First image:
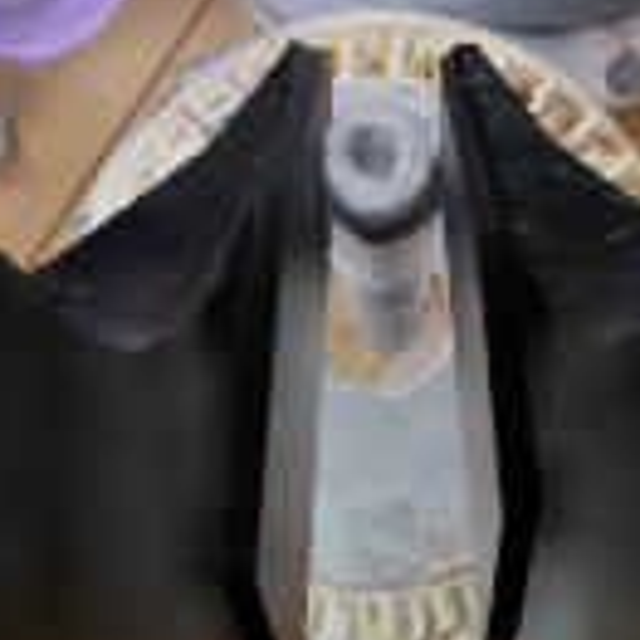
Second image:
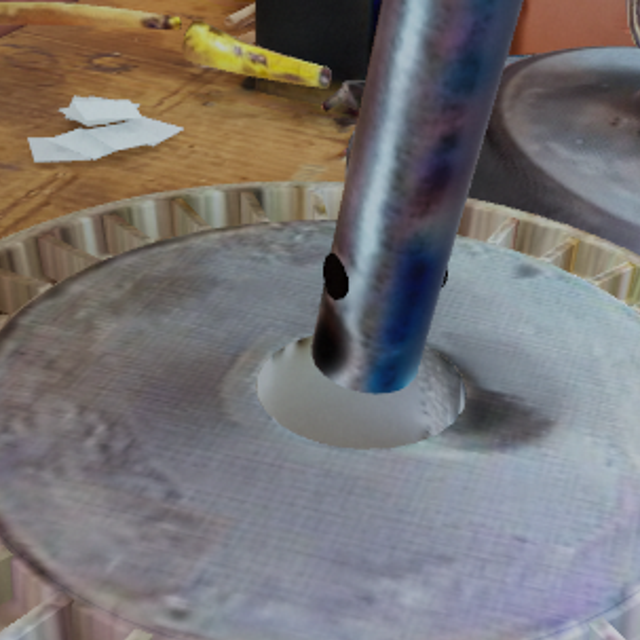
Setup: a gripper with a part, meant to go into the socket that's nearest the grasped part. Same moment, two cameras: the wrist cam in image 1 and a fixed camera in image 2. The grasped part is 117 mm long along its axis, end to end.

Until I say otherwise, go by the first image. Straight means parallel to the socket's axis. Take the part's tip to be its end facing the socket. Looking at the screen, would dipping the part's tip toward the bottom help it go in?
No
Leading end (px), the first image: [389, 317]
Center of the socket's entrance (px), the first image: [386, 319]
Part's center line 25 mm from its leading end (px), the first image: [387, 295]
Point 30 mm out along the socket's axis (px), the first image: [405, 312]
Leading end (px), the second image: [364, 360]
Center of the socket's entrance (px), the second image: [363, 385]
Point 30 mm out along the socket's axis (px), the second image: [375, 174]
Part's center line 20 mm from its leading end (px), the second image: [396, 230]
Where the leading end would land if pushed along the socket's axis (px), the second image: [363, 387]
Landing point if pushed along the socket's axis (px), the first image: [386, 317]
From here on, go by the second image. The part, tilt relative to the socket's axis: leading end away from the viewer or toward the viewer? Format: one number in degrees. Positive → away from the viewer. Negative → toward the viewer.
+5
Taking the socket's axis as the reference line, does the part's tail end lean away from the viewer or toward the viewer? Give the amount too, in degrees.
Toward, 5°
